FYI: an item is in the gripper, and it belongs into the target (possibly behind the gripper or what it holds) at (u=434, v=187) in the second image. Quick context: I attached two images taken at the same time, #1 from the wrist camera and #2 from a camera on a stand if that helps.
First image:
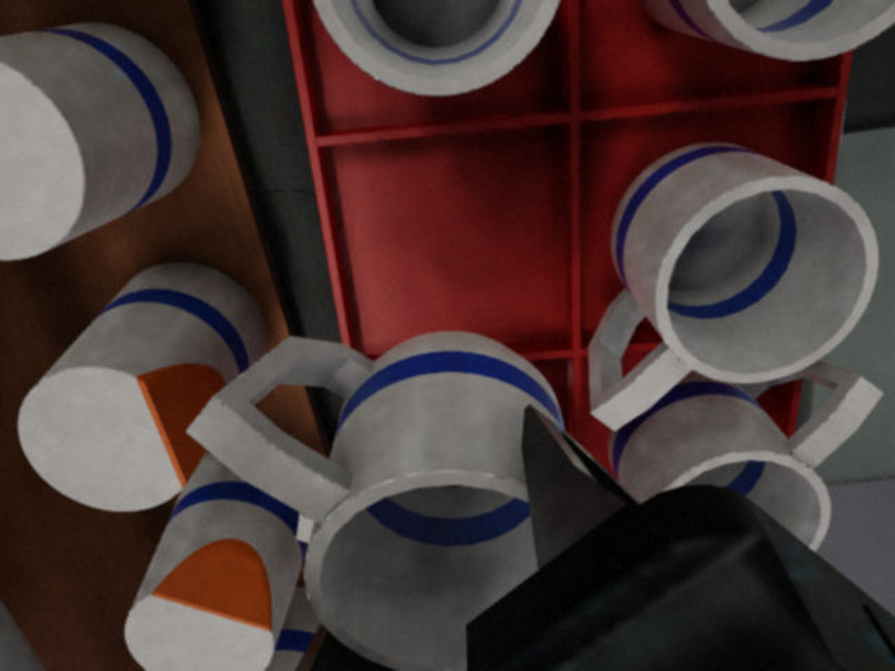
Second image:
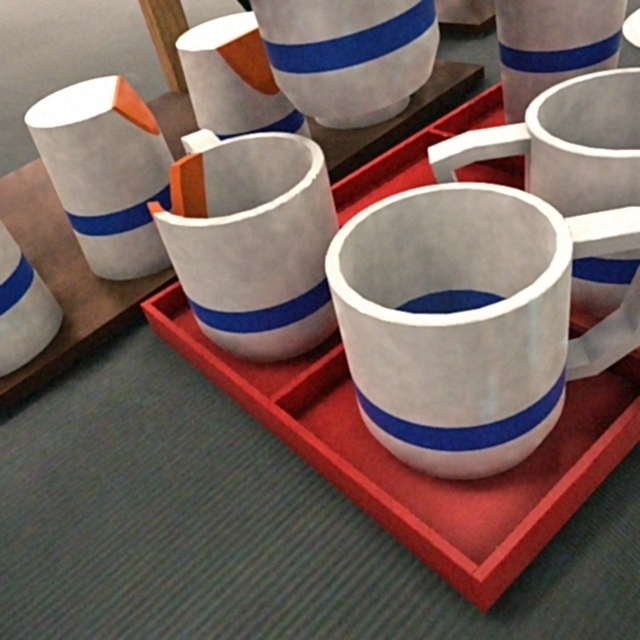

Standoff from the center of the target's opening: 52.5 mm
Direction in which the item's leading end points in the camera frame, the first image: [0.00, -0.48, 0.88]
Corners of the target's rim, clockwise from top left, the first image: (316, 146), (570, 121), (573, 350), (354, 369)
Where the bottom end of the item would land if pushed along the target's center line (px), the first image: (447, 328)
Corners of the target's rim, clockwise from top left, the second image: (306, 206), (427, 130), (572, 168), (443, 265)
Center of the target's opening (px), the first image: (453, 255)
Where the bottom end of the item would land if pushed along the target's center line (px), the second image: (383, 214)
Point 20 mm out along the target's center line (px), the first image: (455, 277)
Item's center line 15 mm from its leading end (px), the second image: (351, 40)

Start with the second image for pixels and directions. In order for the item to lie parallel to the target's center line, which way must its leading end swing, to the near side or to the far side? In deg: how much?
Near side, 1°

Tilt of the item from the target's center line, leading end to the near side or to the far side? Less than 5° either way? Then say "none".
none
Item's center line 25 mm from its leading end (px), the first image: (450, 471)

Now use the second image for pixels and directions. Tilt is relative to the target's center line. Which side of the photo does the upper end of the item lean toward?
The left.

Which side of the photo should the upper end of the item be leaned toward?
The right.
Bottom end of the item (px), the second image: (361, 84)
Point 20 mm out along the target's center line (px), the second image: (429, 142)

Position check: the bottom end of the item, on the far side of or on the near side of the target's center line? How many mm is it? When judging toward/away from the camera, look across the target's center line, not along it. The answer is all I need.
Near side, 13.9 mm

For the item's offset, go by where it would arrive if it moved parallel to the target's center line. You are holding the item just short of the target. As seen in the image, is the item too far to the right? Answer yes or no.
No

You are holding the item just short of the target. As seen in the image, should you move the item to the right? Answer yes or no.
Yes
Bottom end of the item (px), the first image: (450, 410)
